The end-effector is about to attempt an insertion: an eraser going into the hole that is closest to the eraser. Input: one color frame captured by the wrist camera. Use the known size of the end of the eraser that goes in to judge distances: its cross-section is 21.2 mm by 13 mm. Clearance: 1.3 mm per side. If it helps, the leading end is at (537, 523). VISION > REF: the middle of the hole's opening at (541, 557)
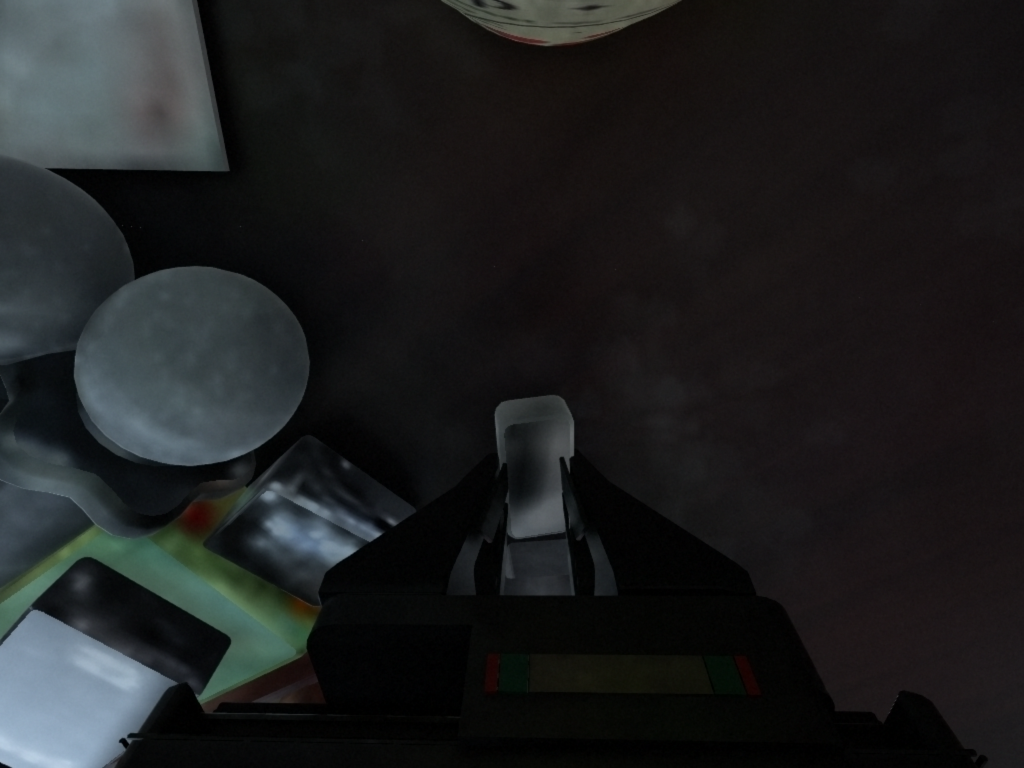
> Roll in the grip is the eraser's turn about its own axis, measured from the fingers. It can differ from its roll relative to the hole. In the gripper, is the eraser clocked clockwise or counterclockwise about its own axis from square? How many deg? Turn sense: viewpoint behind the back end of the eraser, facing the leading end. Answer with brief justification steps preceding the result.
Across its leading end, its midline runs from (508, 527) to (566, 519)
Square in the fingers, that would run from (507, 524) to (567, 523)
So it's rolled about 10° counterclockwise
Answer: 10 deg counterclockwise
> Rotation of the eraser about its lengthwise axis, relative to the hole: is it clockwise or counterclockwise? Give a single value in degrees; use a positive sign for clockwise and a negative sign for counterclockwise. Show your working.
Across its leading end, its midline runs from (508, 527) to (566, 519)
Matched to the hole, that would run from (507, 524) to (567, 523)
So it's rolled about 10° counterclockwise
Answer: -10
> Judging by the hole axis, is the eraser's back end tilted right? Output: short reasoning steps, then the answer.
Leading end at (537, 523)
30 mm back along its center line: (533, 443)
If it were straight, that would be at (526, 444)
The difference has a component of 7.5 px right
At about 3.41 px/mm, that's 7.5 / 3.41 = 2.2 mm
Its back end leans asin(2.2 / 30) = 4° that way, so its leading end points left
Answer: yes
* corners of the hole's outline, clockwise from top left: (507, 543), (576, 538), (579, 574), (505, 578)
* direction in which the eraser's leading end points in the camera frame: [0.06, 0.90, 0.43]
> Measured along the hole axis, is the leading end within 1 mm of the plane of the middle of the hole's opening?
no
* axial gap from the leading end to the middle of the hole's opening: 14.9 mm
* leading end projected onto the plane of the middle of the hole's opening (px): (542, 558)
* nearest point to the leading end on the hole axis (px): (536, 523)
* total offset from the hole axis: 0.2 mm
